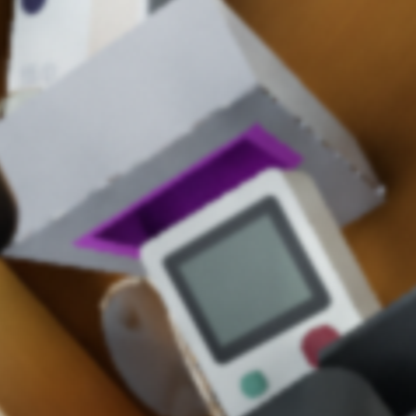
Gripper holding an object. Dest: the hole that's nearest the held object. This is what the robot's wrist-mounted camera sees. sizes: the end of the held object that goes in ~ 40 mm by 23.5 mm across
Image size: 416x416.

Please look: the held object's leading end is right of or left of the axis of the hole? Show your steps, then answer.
Leading end at (224, 206), hole at (195, 199)
Gap along the axis ≈ 5.9 mm
Pushed straight in, it lands at (214, 186)
Its miss has a component of 22.6 px right
Scale that way ≈ 4.08 px/mm
Offset = 22.6 / 4.08 = 5.5 mm
Final answer: right
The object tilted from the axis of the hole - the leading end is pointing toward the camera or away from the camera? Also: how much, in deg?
11 deg toward
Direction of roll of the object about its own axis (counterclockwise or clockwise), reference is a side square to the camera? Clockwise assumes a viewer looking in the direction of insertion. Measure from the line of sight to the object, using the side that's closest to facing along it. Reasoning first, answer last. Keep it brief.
Across its leading end, its midline runs from (160, 244) to (290, 166)
Square to the camera, that would run from (151, 244) to (294, 170)
So it's rolled about 20° counterclockwise
Final answer: counterclockwise
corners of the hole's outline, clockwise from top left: (90, 237), (245, 137), (289, 166), (153, 251)
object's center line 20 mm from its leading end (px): (263, 278)
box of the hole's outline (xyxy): [90, 137, 289, 251]
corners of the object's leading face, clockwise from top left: (137, 248), (275, 164), (304, 168), (181, 241)
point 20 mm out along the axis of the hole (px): (229, 268)
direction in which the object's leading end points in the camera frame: [-0.48, -0.88, 0.03]
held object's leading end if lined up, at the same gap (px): (205, 219)
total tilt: 12 deg
